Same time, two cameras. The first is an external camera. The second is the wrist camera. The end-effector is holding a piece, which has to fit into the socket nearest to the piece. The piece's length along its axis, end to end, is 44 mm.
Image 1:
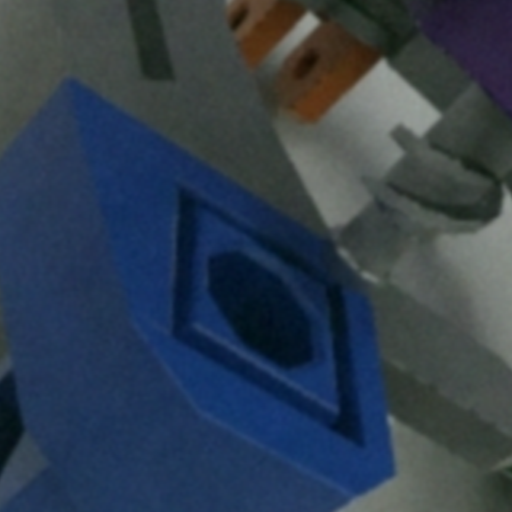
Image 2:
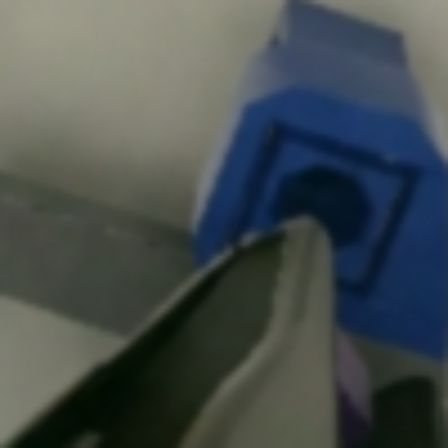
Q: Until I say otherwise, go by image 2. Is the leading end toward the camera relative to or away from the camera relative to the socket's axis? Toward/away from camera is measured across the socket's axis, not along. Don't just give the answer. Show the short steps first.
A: Image 2: leading end at (258, 247), socket at (320, 213)
Image 1: leading end at (340, 273), socket at (265, 302)
Let g be the gap along the axis, d the offset away from image 2's camera, and s the offset to the right in image 2
s ≈ -7.6 mm
In image 2 it looks 4.1 mm out along the axis: 0.46 g + 0.89 d + 0.03 s = 4.1
In image 1 it looks 7.0 mm out along the axis: 0.86 g + 0.32 d - 0.4 s = 7.0
Solving: g = 3.5 mm, d = 3.1 mm
So: away

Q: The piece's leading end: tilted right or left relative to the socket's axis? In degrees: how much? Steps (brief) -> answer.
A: Leading end at (258, 247)
10 mm back along its center line: (257, 293)
If it were straight, that would be at (256, 288)
The difference has a component of 0.7 px right
At about 8.39 px/mm, that's 0.7 / 8.39 = 0.1 mm
Its tail end leans asin(0.1 / 10) = 1° that way, so its leading end points left
So: left, 1°

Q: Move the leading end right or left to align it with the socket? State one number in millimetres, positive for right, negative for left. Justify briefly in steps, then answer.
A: Leading end at (258, 247), socket at (320, 213)
Gap along the axis ≈ 3.4 mm
Pushed straight in, it lands at (259, 235)
Its miss has a component of 60.5 px left
Scale that way ≈ 7.95 px/mm
Offset = 60.5 / 7.95 = 7.6 mm
So: 7.6
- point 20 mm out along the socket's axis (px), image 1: (433, 160)
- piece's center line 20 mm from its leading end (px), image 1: (498, 120)
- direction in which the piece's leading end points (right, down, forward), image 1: [-0.55, 0.70, 0.46]
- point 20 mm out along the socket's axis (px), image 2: (321, 293)
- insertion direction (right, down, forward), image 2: [0.02, -0.37, 0.93]
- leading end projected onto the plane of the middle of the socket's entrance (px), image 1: (315, 293)
